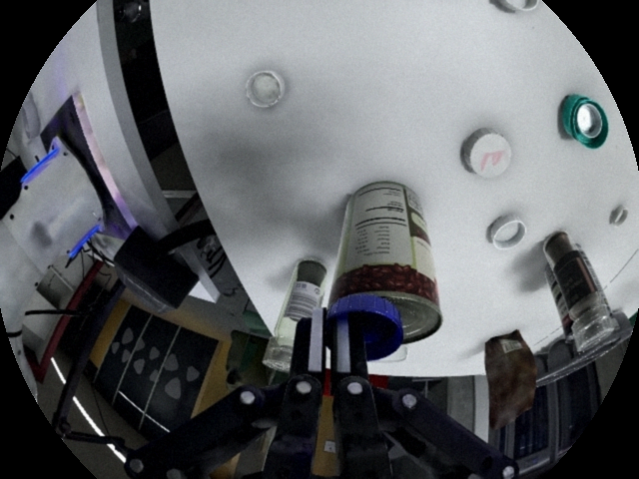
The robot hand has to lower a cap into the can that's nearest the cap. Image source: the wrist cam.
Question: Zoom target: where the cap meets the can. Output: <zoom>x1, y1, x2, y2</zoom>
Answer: <zoom>190, 80, 540, 430</zoom>
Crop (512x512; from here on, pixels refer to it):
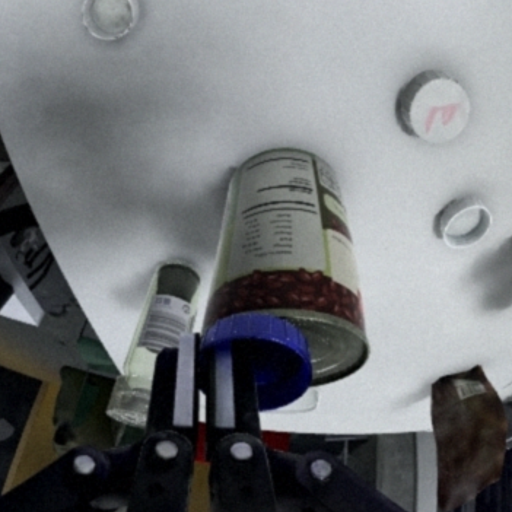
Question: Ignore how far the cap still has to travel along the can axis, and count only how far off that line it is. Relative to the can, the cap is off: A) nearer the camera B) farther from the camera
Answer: A
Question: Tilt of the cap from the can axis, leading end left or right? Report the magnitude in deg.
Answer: 1 deg left
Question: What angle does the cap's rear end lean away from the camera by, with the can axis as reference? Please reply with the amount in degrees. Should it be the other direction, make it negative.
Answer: -19
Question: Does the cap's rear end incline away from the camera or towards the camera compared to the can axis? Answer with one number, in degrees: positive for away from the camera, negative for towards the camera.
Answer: -19
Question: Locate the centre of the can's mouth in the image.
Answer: [282, 361]
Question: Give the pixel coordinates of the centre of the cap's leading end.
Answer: [254, 353]
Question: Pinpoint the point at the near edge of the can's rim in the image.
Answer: [288, 318]
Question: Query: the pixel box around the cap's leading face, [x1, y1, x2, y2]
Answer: [200, 310, 309, 386]
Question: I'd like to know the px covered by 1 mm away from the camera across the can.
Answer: 0.9
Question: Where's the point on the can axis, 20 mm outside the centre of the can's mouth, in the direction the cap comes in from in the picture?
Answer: [278, 405]
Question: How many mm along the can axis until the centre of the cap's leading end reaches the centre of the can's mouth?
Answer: 8.3 mm
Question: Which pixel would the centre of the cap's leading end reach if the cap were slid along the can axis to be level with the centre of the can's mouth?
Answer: [256, 332]
